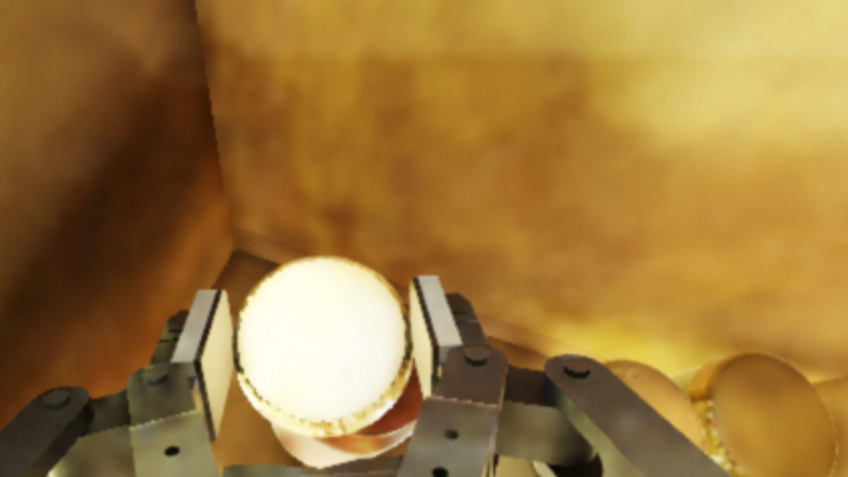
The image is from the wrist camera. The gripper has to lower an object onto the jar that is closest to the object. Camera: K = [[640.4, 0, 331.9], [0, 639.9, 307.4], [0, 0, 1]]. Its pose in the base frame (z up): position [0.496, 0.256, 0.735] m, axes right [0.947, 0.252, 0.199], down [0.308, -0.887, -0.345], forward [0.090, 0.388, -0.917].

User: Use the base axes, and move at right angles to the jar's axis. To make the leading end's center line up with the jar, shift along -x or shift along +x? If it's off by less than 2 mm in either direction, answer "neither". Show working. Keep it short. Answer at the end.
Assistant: Move right ≈ 17.9 mm, along [0.97, 0.26, 0.00]
Move toward the bottom of the picture ≈ -0.1 mm, along [0.26, -0.97, 0.00]
x: 17.9 × 0.97 + -0.1 × 0.26 = 17.3 mm
Answer: +x
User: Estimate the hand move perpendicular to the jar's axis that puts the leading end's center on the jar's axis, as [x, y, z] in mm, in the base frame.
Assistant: [17.3, 4.7, 0.0]
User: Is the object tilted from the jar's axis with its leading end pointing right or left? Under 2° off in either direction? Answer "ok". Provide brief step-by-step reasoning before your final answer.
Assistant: Leading end at x=323, y=347
10 mm back along its center line: x=321, y=337
If it were straight, that would be at x=330, y=337
The difference has a component of 8.6 px left
At about 3.61 px/mm, that's 8.6 / 3.61 = 2.4 mm
Its back end leans asin(2.4 / 10) = 14° that way, so its leading end points right
Answer: Right
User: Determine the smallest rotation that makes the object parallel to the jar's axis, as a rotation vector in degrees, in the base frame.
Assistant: [-3, 13, 0]
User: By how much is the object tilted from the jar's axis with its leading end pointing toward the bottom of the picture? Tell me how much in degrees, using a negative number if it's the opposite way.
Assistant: 0
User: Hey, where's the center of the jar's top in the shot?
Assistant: x=376, y=359
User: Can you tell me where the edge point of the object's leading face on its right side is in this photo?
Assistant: x=413, y=346
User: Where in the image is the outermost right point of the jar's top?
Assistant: x=444, y=362
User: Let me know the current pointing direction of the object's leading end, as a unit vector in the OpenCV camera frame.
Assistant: [0.04, 0.35, 0.93]
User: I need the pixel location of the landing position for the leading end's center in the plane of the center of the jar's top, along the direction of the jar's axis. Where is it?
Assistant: x=318, y=356
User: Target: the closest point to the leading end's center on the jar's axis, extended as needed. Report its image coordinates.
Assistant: x=383, y=351
